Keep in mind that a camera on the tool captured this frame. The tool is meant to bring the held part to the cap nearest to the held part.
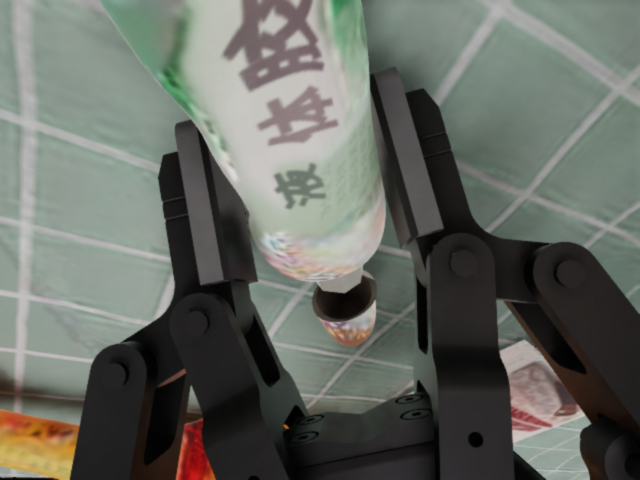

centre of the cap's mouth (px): (343, 294)
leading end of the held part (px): (339, 268)
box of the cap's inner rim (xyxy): [316, 272, 371, 318]
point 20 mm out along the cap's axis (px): (328, 256)
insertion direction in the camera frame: [0.26, 0.66, 0.70]

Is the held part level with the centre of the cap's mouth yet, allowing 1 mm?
no
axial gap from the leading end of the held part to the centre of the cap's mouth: 10.6 mm
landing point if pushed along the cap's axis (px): (346, 287)
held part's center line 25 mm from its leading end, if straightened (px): (318, 213)

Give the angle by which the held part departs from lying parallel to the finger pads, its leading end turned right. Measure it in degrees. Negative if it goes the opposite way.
2

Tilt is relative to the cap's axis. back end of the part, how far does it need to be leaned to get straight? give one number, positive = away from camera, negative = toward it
+9°

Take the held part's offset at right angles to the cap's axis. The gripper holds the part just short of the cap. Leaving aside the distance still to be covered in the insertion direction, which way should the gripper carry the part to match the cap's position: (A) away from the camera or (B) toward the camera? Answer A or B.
B
